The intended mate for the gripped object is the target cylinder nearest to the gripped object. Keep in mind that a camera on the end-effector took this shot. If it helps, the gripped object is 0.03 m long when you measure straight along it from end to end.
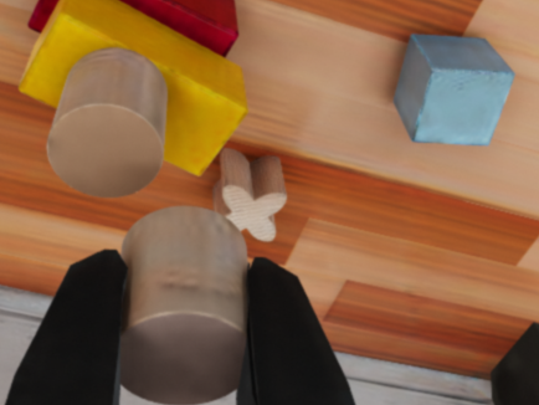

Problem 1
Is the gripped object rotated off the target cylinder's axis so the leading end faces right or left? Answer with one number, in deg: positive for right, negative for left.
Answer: 0

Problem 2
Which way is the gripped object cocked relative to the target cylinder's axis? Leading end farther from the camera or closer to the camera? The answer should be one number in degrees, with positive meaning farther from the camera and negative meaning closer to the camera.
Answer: -1

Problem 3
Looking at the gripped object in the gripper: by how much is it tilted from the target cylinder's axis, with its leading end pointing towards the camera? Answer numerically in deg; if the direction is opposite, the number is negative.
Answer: 1

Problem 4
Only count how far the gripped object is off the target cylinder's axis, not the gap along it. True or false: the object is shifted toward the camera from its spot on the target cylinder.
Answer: False
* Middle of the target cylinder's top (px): [105, 153]
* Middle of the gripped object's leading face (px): [184, 251]
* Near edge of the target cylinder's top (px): [108, 103]
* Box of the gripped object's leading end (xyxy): [121, 204, 246, 294]
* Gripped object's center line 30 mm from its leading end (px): [182, 360]
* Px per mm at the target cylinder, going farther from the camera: 3.3
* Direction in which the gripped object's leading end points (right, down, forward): [-0.03, -0.55, 0.84]
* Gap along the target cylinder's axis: 19.8 mm
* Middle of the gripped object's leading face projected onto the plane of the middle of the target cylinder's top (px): [185, 197]
